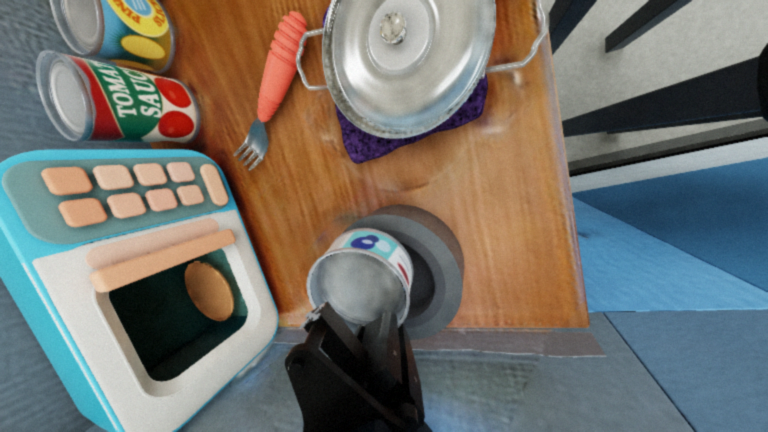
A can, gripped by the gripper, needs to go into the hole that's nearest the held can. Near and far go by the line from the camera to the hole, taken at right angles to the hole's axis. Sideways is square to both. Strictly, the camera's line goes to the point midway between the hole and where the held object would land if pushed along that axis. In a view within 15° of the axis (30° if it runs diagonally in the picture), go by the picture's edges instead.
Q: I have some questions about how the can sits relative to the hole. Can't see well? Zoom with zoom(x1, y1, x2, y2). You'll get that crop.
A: zoom(240, 130, 470, 360)
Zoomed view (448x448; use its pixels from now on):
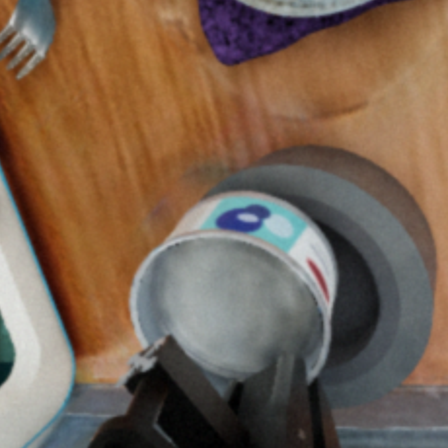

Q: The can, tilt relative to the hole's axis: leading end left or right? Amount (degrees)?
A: Left, 10 degrees

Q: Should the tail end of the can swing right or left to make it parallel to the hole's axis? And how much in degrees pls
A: Left, 10 degrees

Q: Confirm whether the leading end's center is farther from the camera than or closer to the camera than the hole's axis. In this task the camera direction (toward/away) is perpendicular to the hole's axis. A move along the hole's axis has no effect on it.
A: Closer

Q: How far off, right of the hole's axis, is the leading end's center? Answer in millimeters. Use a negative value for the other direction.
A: -18.2

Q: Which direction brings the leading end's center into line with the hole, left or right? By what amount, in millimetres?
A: Right, 18.2 mm
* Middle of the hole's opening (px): (292, 294)
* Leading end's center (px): (251, 270)
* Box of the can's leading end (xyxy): [169, 190, 337, 341]
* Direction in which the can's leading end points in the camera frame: [0.19, -0.33, 0.92]
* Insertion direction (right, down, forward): [0.35, -0.25, 0.90]
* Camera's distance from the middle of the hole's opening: 18.8 cm
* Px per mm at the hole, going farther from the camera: 2.1
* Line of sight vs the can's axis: 35 degrees
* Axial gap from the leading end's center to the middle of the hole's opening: 8.0 mm
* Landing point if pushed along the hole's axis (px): (259, 261)
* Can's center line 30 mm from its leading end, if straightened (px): (213, 312)
